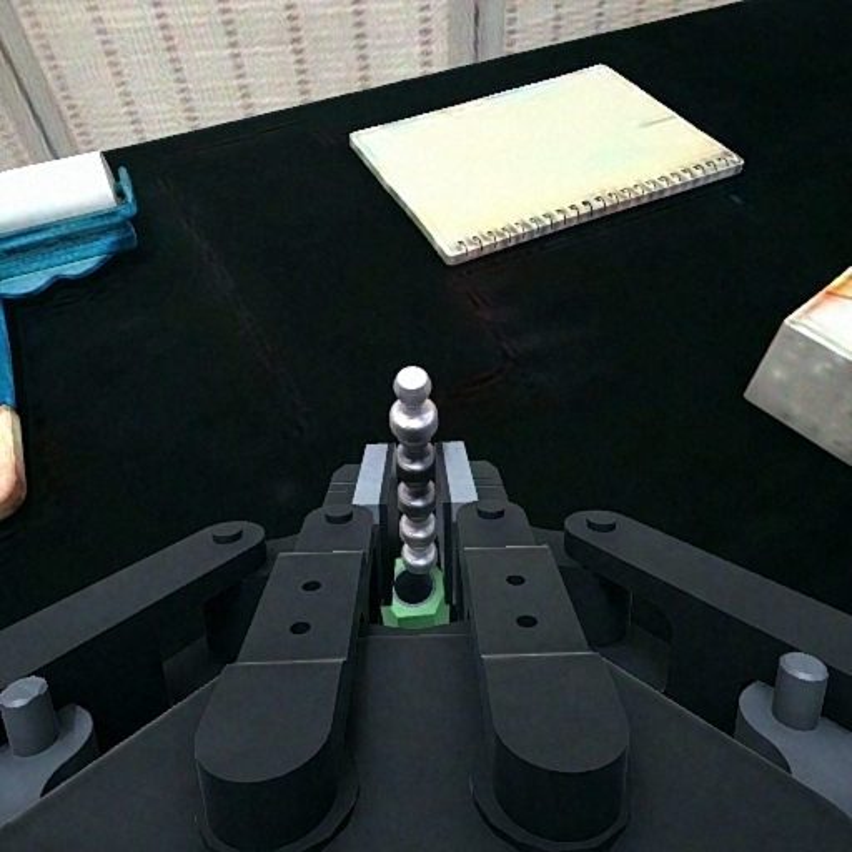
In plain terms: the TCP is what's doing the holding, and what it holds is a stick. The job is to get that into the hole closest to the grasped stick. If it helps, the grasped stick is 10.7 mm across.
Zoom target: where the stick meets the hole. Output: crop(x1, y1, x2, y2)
crop(340, 480, 520, 660)
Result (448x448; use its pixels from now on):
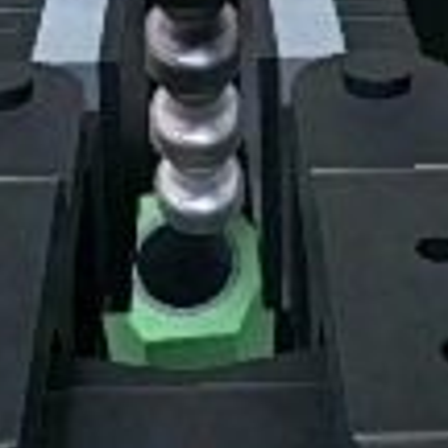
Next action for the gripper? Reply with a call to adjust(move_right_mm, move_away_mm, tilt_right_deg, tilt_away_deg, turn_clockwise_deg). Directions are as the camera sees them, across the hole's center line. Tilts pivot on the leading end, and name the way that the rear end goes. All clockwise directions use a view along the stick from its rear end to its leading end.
adjust(-2.5, -5.4, -1, -1, 0)
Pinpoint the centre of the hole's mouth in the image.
(184, 262)
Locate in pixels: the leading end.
(200, 195)
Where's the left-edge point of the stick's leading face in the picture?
(155, 199)
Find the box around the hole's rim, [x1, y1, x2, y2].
[136, 218, 232, 308]
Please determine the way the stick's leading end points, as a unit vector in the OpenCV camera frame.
[0.01, 0.63, 0.78]
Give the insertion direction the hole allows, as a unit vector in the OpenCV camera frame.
[0.02, 0.62, 0.79]
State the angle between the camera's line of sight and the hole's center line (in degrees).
24°
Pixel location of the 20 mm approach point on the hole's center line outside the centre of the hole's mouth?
(177, 187)
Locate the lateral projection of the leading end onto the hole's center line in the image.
(182, 238)
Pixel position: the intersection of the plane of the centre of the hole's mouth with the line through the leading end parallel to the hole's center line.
(201, 220)
